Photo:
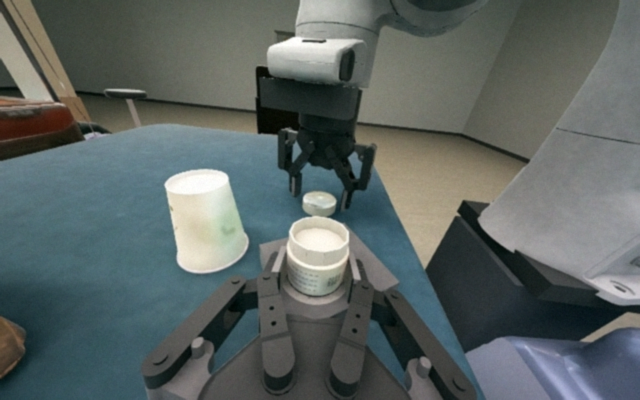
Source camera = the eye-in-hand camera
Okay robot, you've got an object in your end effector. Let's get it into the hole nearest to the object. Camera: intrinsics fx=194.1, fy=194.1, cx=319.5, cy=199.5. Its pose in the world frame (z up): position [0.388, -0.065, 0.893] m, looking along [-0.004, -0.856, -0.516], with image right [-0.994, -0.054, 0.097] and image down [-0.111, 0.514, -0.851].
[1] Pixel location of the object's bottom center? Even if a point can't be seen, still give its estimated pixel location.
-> [315, 272]
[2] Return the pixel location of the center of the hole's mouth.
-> [315, 269]
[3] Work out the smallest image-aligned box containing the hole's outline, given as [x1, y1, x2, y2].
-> [285, 248, 344, 297]
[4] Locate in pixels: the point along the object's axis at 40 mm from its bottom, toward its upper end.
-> [319, 236]
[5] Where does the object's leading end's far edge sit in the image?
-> [317, 254]
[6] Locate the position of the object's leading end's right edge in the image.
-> [342, 276]
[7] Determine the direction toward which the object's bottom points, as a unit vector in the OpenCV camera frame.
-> [-0.09, 0.90, 0.43]
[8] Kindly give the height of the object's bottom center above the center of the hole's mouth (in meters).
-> 0.0029 m
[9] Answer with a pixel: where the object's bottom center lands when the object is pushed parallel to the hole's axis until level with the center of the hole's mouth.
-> [314, 274]
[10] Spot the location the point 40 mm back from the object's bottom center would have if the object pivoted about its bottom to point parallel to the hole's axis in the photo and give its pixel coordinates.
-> [319, 239]
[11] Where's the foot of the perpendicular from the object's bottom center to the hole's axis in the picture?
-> [315, 267]
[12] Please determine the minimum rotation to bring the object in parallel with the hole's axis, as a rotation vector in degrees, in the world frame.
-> [-6, -1, 0]
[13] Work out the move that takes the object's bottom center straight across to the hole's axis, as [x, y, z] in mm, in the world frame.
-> [0.2, -5.6, 0.0]
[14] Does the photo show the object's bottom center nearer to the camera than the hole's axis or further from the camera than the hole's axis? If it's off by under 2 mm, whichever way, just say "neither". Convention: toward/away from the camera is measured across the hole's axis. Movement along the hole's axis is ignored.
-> Nearer
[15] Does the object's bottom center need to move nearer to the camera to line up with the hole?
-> No
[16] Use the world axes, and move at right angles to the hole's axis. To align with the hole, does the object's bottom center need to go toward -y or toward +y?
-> -y
